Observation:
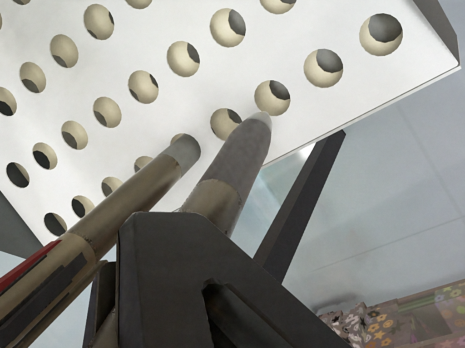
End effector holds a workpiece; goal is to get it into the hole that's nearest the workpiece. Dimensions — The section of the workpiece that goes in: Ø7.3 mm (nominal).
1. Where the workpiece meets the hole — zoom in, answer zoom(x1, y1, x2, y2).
zoom(210, 40, 330, 160)
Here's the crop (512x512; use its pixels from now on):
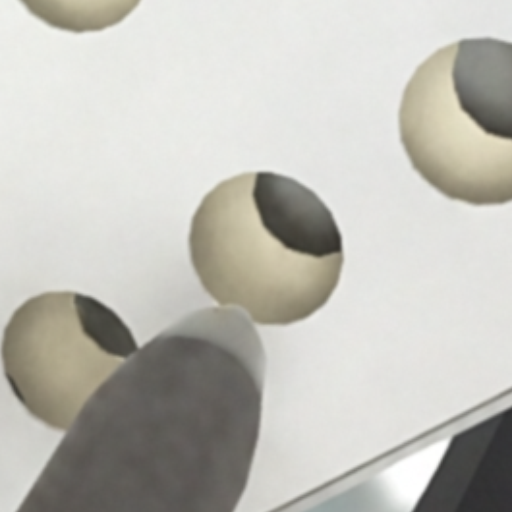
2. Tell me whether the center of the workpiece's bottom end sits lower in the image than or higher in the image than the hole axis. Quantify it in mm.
higher, 1 mm
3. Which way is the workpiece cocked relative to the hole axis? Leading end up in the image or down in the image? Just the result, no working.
up
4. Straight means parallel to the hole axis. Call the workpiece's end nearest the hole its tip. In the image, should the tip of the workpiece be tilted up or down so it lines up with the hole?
down
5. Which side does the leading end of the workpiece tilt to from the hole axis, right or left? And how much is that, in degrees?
left, 5 deg
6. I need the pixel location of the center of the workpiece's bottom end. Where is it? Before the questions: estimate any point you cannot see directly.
(233, 321)
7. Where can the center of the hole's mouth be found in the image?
(264, 250)
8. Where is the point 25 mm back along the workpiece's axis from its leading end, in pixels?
(147, 476)
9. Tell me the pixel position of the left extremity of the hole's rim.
(187, 242)
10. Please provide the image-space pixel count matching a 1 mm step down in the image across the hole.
13.0
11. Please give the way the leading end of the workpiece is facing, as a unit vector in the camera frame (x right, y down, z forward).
[0.25, -0.45, 0.86]
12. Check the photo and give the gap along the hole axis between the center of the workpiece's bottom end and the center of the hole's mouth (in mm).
17 mm
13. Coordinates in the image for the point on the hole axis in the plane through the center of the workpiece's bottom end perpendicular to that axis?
(196, 324)
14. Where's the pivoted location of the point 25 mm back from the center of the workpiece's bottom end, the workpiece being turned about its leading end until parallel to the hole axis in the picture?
(111, 460)
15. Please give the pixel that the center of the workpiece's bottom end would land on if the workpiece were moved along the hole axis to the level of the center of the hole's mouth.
(299, 247)
